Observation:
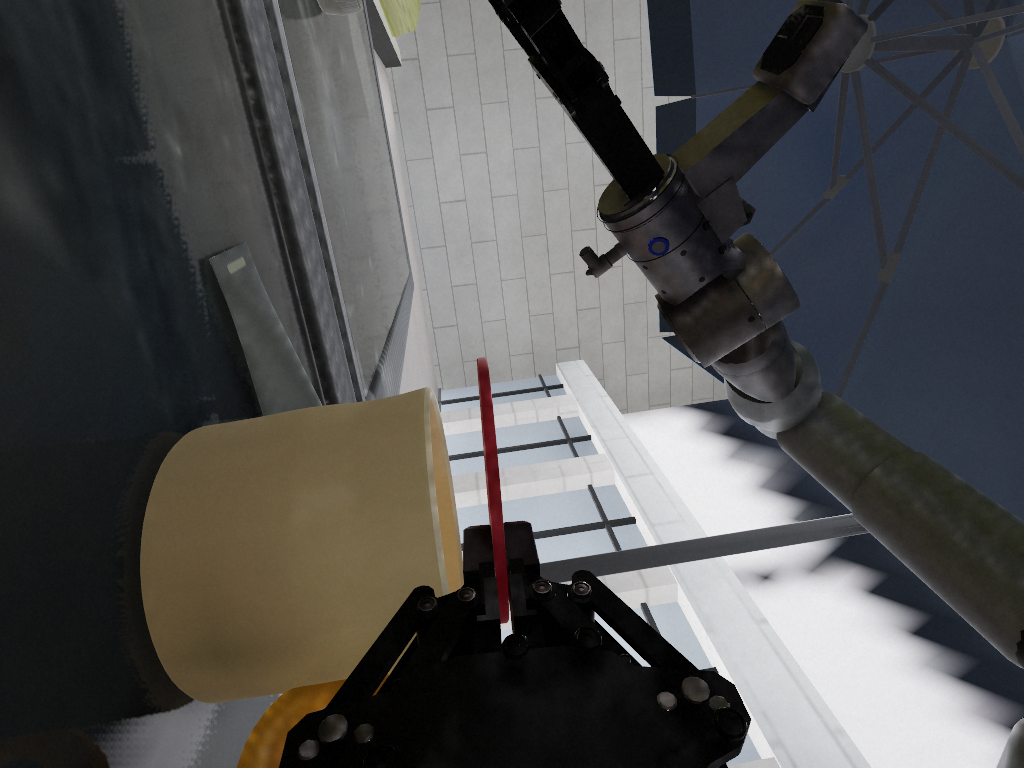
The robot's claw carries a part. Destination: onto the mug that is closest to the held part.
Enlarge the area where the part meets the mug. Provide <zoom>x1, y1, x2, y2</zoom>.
<zoom>220, 208, 780, 768</zoom>
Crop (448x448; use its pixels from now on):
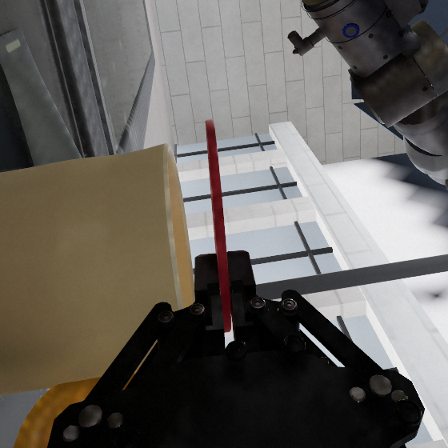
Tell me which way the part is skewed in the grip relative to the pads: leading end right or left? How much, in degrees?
Unclear from this view: somewhere between 114.0° left and 84.0° left. A closer look or another angle would help.
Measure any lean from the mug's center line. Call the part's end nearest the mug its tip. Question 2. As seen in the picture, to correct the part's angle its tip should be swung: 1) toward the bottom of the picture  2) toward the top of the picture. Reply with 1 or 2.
1
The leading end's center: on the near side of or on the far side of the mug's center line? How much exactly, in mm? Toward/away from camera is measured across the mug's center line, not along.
Hard to tell from this view: probably between 4 mm to the near side and 22 mm to the far side. A closer look or another angle would help.
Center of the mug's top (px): (184, 249)
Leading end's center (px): (213, 222)
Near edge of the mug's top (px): (176, 254)
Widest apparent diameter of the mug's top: 227 px
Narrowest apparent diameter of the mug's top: 15 px
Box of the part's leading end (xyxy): [205, 120, 222, 332]
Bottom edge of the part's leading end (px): (222, 330)
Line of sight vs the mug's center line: 86.3°
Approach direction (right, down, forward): [-0.99, 0.14, -0.07]
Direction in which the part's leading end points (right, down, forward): [-0.99, 0.08, -0.06]
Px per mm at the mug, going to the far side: 0.2
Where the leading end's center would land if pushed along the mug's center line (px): (181, 227)
